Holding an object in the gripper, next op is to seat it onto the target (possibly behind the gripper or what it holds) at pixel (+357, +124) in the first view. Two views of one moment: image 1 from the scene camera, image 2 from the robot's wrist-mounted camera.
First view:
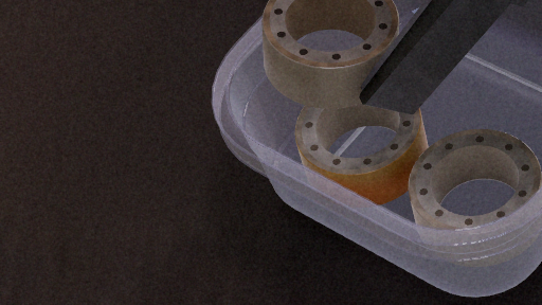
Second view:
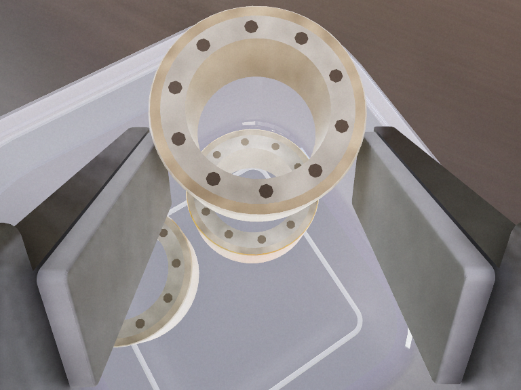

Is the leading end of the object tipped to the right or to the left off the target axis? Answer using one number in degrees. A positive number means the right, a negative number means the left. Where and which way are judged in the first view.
-10.3
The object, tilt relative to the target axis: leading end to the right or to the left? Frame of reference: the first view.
left
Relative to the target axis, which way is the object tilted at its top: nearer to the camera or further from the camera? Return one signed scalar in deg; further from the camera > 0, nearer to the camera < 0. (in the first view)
+0.8
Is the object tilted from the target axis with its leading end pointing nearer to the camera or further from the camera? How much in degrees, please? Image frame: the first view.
nearer, 0.8°
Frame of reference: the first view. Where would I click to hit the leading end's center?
(330, 60)
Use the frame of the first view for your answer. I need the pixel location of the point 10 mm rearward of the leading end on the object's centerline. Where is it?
(330, 37)
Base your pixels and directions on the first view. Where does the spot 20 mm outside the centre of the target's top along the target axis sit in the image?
(346, 83)
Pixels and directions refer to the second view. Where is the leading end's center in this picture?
(256, 133)
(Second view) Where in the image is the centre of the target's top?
(252, 188)
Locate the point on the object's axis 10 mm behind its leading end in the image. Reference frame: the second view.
(257, 119)
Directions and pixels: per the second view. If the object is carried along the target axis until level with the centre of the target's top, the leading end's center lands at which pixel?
(253, 179)
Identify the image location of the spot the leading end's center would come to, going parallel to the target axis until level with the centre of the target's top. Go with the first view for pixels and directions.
(348, 127)
